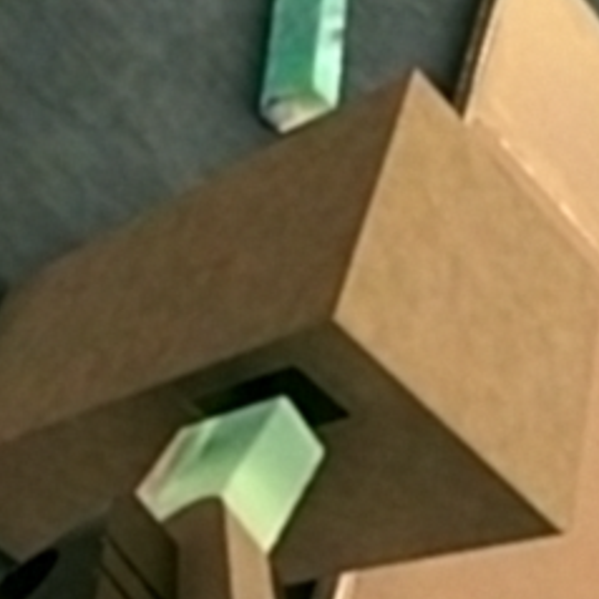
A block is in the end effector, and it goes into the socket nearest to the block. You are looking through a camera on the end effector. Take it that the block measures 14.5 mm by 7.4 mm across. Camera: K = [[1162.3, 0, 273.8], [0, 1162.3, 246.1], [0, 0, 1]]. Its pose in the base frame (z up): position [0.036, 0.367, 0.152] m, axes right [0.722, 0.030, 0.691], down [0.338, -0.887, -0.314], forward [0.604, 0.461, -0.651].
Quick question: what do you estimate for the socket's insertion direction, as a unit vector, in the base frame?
[0.35, 0.94, 0.00]
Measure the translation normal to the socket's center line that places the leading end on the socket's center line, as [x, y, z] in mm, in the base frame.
[1.5, -0.6, -1.3]
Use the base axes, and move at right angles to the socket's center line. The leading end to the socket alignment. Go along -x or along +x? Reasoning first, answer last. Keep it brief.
Move right ≈ 0.6 mm, along [0.77, -0.29, 0.57]
Move to the far side ≈ 1.9 mm, along [0.54, -0.20, -0.82]
x: 0.6 × 0.77 + 1.9 × 0.54 = 1.5 mm
Final answer: +x
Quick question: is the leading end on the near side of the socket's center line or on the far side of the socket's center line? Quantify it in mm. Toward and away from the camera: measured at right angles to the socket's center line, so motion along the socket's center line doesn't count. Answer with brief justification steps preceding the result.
Leading end at (251, 439), socket at (268, 408)
Gap along the axis ≈ 5.3 mm
Pushed straight in, it lands at (266, 397)
Its miss has a component of 10.1 px to the near side
Scale that way ≈ 5.22 px/mm
Offset = 10.1 / 5.22 = 1.9 mm
Final answer: Near side, 1.9 mm
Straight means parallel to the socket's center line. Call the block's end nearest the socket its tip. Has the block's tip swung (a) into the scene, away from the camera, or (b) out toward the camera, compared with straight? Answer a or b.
a
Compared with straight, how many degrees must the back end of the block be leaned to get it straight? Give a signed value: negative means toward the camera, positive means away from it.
+12°
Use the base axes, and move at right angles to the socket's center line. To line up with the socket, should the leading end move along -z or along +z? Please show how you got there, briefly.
Move right ≈ 0.6 mm, along [0.77, -0.29, 0.57]
Move to the far side ≈ 1.9 mm, along [0.54, -0.20, -0.82]
z: 0.6 × 0.57 + 1.9 × -0.82 = -1.2 mm
Final answer: -z
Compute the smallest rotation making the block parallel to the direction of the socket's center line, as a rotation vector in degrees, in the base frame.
[4, -2, 15]
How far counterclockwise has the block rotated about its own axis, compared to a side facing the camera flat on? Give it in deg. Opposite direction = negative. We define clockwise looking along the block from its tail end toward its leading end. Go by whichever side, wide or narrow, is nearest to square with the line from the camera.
-30
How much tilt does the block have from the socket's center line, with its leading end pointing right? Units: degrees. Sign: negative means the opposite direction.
10
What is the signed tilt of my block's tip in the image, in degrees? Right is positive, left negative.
10°
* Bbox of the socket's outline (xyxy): [188, 364, 353, 448]
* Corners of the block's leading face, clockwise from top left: (180, 427), (286, 393), (326, 451), (220, 481)
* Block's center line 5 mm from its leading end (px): (230, 471)
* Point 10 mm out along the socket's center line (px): (240, 489)
